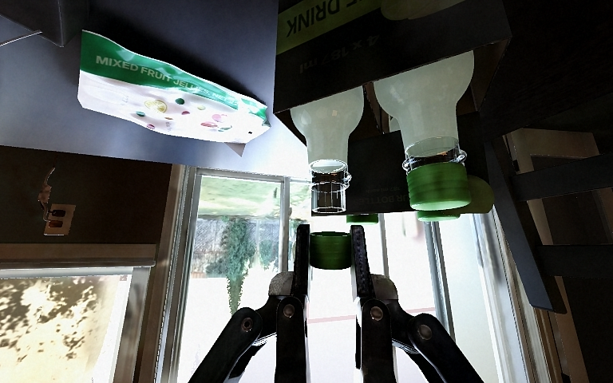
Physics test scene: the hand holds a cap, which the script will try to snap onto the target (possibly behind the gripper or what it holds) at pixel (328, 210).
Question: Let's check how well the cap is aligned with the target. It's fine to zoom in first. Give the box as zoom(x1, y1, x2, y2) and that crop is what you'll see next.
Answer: zoom(250, 170, 360, 280)
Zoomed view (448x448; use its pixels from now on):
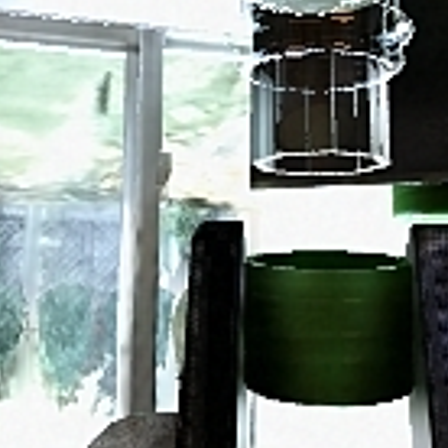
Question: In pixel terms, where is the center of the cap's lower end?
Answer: (327, 259)
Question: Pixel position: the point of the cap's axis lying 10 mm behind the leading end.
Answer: (328, 330)
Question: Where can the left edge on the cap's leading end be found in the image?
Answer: (238, 258)
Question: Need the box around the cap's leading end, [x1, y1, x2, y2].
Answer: [238, 249, 418, 271]
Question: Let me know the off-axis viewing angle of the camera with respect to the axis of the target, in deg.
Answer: 80
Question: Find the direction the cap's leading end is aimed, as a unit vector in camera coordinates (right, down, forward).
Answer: [0.00, -1.00, 0.06]
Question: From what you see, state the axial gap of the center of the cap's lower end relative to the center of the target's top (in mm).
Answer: 13.6
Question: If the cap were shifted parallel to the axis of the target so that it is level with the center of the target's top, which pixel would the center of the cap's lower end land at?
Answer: (324, 164)
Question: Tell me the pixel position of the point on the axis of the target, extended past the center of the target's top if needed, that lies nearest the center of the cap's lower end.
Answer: (323, 259)
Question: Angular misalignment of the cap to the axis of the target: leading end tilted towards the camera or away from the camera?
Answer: towards
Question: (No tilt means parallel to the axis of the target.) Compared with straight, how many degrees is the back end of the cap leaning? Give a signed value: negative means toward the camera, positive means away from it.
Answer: +11°
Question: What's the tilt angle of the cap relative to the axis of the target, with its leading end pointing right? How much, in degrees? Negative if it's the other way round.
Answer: 1
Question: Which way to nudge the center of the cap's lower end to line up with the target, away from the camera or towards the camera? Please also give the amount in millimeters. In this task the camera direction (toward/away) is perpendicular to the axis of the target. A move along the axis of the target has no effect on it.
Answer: Unclear from this view: probably between 2.0 mm towards and 10.0 mm away. I'd look again from closer, or from another side.
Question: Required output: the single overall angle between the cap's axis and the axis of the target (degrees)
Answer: 11
